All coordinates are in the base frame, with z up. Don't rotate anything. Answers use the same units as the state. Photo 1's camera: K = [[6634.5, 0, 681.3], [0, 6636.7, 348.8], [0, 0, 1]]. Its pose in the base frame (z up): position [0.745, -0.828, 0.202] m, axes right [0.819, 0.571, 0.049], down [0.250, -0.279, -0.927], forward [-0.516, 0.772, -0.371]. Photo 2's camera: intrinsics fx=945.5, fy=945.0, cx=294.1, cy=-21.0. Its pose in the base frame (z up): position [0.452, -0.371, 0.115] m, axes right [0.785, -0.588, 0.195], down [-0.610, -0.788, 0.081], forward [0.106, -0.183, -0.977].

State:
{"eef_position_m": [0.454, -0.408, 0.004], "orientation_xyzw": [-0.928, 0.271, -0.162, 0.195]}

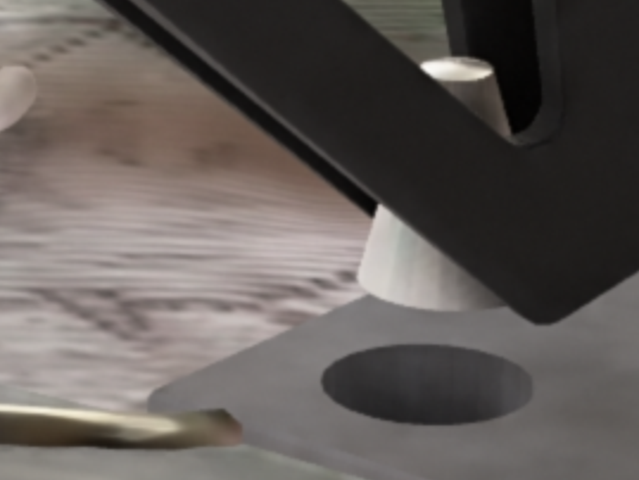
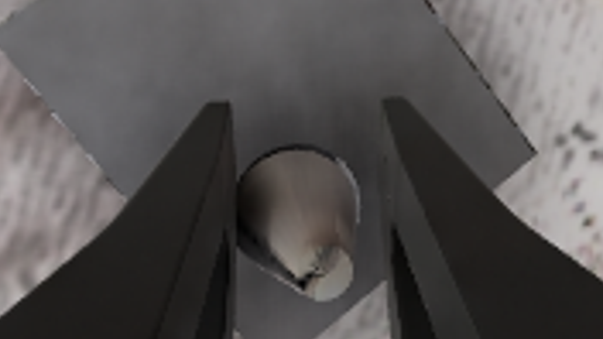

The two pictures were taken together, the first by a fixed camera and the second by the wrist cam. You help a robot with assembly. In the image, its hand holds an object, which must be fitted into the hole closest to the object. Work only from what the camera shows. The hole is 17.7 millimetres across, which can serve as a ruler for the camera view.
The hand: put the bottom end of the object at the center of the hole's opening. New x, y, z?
[0.454, -0.411, -0.004]
